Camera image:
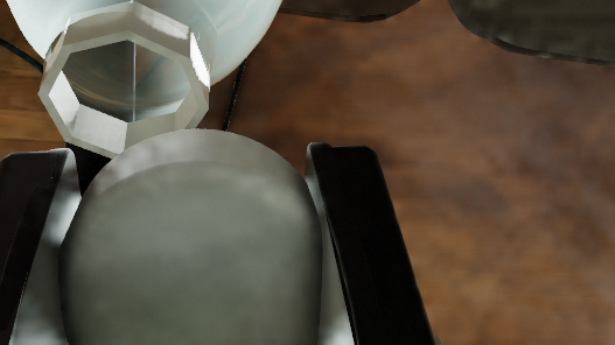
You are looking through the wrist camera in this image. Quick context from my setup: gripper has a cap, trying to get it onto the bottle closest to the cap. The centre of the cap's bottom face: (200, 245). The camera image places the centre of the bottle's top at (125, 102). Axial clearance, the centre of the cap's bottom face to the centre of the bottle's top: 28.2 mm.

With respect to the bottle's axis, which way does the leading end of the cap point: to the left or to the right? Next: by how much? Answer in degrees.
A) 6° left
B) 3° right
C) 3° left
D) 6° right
B
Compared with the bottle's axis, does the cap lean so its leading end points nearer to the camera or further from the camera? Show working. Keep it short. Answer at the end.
If it were straight, the cap would be seen about 50° from end-on
It's seen about 28° from end-on
Its rear end leans 50 - 28 = 22° nearer to the camera, so its leading end points further from the camera
Answer: Further
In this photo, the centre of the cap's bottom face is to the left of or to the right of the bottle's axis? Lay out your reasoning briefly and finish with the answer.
Leading end at (200, 245), bottle at (125, 102)
Gap along the axis ≈ 28.2 mm
Pushed straight on, it lands at (200, 99)
Its miss has a component of 74.8 px to the right
Scale that way ≈ 6.83 px/mm
Offset = 74.8 / 6.83 = 11.0 mm
Answer: Right
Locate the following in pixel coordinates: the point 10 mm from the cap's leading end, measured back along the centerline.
(198, 290)
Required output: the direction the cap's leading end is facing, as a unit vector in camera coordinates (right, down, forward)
[-0.09, -0.32, 0.94]
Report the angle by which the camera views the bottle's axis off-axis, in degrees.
38°
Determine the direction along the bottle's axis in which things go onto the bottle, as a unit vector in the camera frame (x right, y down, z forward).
[-0.09, -0.65, 0.75]
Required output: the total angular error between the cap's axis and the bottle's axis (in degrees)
22°
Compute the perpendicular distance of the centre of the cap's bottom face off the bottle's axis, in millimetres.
11.1 mm
